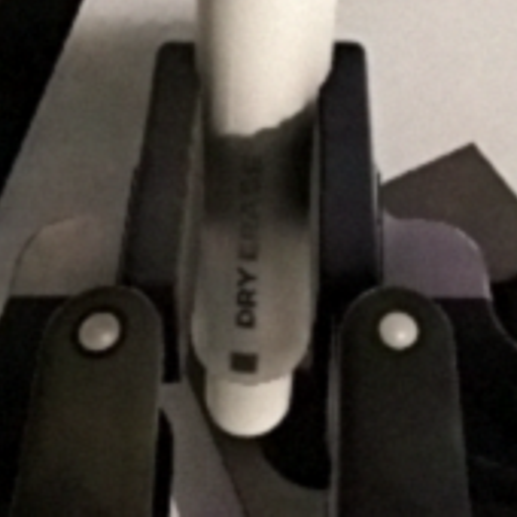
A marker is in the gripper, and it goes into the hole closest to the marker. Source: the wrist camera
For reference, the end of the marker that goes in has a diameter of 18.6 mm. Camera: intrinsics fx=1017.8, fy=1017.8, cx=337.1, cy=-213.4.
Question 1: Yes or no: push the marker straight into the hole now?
No. Tilt the marker's tail end 10° towards the camera, pivoting on its leading end. Move the marker 11.7 mm right. Then slide it straight in.

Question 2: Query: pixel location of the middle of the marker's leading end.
[248, 400]

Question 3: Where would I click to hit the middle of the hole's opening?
[321, 415]

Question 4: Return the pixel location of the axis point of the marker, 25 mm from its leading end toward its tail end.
[253, 279]

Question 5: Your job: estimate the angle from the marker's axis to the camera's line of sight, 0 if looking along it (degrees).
38

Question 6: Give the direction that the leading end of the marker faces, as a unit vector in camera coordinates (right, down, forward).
[-0.06, 0.94, 0.35]

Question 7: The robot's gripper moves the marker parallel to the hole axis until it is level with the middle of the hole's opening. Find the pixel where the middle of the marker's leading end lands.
[247, 412]
